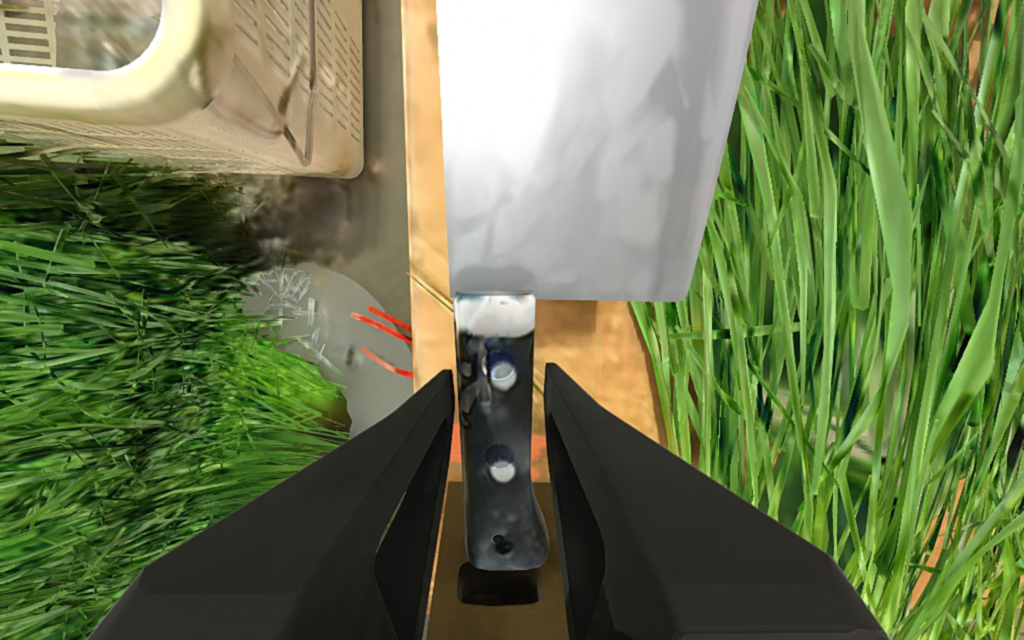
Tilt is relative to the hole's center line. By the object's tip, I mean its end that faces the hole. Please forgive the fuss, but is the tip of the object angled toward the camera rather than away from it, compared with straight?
Yes
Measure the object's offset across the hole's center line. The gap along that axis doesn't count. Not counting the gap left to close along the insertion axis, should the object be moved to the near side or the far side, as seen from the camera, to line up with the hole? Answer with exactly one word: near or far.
near
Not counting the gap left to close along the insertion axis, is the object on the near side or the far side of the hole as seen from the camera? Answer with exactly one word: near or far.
far
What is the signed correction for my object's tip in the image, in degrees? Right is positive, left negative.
3°
